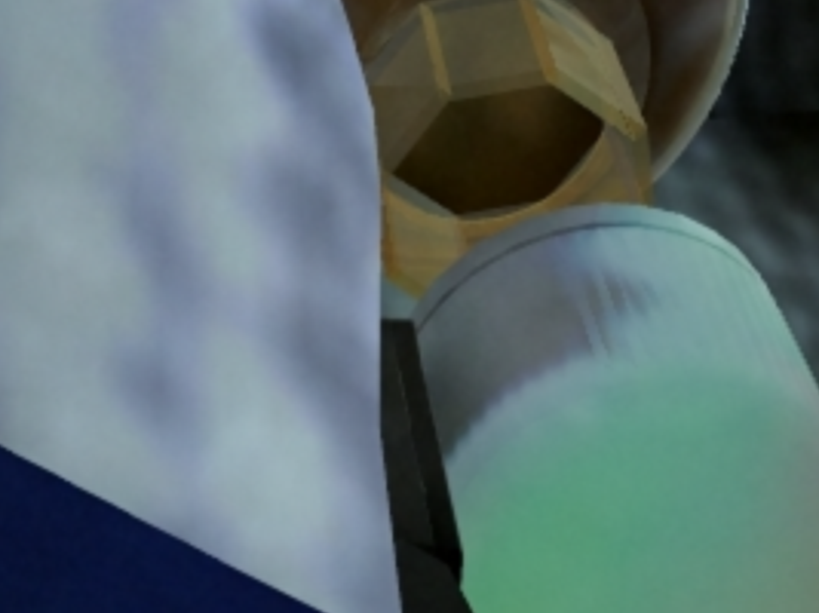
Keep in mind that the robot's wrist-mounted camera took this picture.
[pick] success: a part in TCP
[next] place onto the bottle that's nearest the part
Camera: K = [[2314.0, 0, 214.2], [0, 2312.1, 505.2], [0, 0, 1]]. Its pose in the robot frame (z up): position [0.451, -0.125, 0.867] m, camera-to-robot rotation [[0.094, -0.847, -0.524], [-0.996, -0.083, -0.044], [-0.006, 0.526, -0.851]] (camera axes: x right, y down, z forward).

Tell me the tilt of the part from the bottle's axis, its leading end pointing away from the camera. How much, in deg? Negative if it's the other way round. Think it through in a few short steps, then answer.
If it were straight, the part would be seen about 30° from end-on
It's seen about 33° from end-on
Its tail end leans 33 - 30 = 3° away from the camera, so its leading end points toward the camera
Answer: -3
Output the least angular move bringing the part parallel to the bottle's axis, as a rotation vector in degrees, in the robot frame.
[-1, 3, 0]
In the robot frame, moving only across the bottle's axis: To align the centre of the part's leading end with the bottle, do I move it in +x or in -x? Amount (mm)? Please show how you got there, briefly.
Move right ≈ -1.9 mm, along [0.38, -0.92, 0.00]
Move away from the camera ≈ -2.2 mm, along [-0.92, -0.38, 0.00]
x: -1.9 × 0.38 + -2.2 × -0.92 = 1.3 mm
Answer: +x, 1.3 mm
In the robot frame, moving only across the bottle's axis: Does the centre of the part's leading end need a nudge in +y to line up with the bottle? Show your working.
Move right ≈ -1.9 mm, along [0.38, -0.92, 0.00]
Move away from the camera ≈ -2.2 mm, along [-0.92, -0.38, 0.00]
y: -1.9 × -0.92 + -2.2 × -0.38 = 2.6 mm
Answer: yes
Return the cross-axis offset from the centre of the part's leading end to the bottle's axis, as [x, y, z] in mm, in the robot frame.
[1.3, 2.6, 0.0]
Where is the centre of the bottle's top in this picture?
[513, 205]
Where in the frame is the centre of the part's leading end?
[583, 380]
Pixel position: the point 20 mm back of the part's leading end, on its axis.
[621, 533]
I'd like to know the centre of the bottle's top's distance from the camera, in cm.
20.4 cm
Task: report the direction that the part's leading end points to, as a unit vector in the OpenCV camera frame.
[0.00, -0.58, 0.82]
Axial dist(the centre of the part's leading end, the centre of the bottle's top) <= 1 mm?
no
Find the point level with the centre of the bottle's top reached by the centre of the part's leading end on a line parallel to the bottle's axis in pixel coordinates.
[540, 221]
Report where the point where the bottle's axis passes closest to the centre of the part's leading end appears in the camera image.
[552, 363]
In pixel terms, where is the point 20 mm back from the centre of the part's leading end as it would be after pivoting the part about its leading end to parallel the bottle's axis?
[620, 518]
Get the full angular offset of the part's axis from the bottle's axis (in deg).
4°
